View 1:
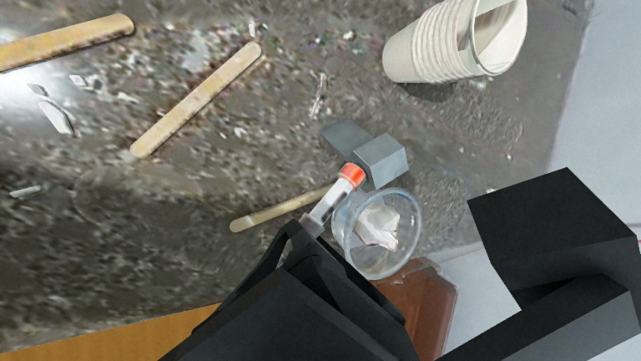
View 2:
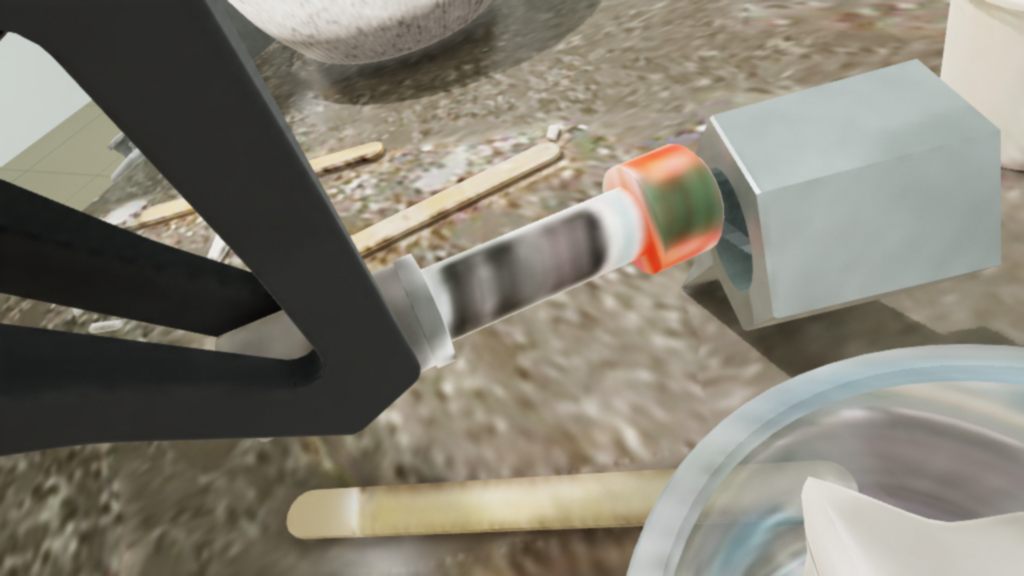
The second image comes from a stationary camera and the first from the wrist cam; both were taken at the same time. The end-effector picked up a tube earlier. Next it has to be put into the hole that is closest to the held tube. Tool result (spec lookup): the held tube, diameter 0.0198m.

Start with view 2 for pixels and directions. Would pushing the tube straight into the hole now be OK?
No. Swing the tube's rear end 8° toward the top of the picture and 17° to the far side, pivoting on its leading end. Move the tube 8 mm toward the bottom of the picture. Then push it straight in.
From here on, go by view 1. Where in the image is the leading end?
[356, 170]
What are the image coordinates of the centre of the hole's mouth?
[359, 173]
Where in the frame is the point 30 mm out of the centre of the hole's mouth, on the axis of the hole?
[328, 191]
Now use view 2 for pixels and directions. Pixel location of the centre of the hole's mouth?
[727, 230]
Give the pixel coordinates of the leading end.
[692, 195]
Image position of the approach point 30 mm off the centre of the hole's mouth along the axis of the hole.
[562, 272]
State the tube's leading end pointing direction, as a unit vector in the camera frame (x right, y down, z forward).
[0.90, -0.39, 0.19]
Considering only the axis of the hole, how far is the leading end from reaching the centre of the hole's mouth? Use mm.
4 mm
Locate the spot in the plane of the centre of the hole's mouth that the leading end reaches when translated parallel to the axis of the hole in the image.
[715, 189]
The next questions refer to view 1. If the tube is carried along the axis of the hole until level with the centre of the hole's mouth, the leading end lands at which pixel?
[361, 167]
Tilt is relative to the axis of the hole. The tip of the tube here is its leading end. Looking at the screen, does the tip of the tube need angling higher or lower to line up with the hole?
Lower
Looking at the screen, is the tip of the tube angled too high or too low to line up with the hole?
Too high
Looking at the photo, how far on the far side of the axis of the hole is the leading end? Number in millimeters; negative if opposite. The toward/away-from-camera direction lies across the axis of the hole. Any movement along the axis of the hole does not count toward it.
-7
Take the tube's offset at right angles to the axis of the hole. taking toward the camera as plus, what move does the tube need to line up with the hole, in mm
-7 mm
